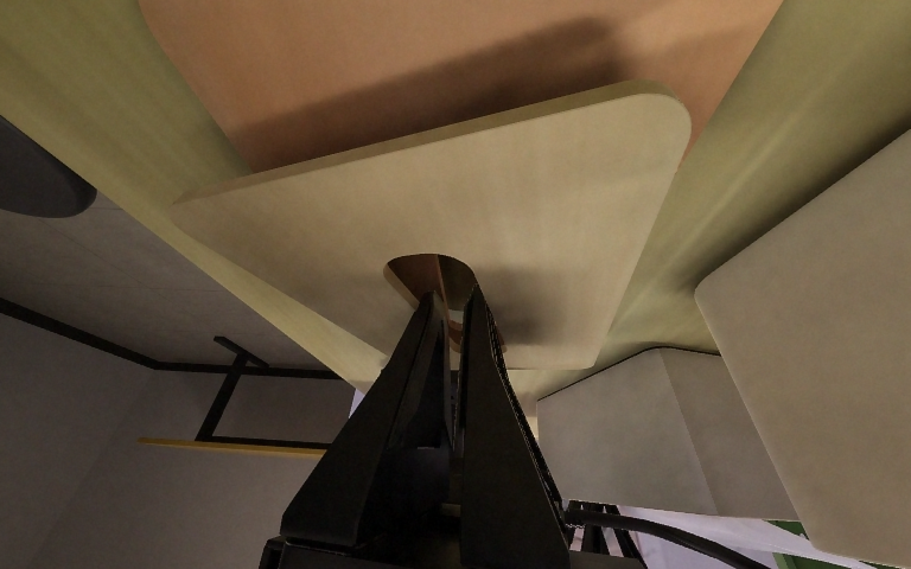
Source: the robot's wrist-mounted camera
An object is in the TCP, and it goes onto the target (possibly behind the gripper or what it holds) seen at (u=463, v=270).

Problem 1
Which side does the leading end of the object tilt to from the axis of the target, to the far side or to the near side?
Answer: Near side
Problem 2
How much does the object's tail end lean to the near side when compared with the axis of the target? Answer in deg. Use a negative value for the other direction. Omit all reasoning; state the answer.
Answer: -5
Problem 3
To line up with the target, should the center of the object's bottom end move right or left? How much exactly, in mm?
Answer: 0.1 mm right
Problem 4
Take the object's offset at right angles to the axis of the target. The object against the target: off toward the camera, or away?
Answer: away
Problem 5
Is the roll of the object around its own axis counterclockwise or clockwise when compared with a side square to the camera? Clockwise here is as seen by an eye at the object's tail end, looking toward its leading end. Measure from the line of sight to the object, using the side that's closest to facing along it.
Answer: Counterclockwise
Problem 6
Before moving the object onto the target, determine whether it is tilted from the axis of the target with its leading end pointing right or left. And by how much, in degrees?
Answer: 0°
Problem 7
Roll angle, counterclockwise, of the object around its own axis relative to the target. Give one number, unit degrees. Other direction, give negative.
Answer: +12
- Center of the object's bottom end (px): [461, 312]
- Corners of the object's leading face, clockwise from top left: [158, 197], [703, 60], [590, 361], [412, 363]
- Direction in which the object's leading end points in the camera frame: [0.07, -0.87, 0.49]
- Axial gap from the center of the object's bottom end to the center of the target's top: 12.6 mm
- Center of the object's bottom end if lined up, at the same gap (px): [462, 296]
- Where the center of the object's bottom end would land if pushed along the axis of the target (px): [462, 287]
